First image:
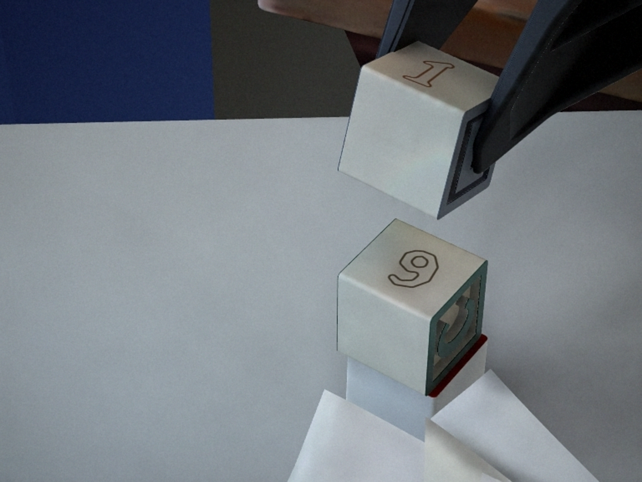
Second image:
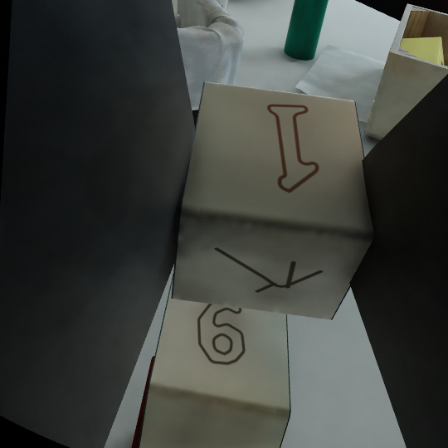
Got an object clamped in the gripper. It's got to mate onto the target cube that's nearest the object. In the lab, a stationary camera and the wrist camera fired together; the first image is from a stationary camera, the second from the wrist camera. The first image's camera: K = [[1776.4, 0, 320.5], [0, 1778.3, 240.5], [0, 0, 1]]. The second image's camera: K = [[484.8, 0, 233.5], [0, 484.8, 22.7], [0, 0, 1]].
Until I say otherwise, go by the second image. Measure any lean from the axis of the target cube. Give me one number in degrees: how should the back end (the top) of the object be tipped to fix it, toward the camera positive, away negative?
-17°
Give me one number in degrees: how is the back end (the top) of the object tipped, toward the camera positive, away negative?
+17°
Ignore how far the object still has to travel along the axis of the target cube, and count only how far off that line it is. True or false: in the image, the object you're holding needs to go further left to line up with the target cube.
True
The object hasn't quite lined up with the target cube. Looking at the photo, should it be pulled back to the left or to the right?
It should be pulled back to the left.
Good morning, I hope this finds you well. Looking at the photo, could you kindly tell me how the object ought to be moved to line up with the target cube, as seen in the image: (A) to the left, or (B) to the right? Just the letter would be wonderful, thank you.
A
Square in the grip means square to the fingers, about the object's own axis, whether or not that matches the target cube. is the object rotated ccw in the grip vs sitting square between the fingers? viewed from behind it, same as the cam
yes
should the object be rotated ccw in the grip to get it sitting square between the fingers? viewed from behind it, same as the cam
no
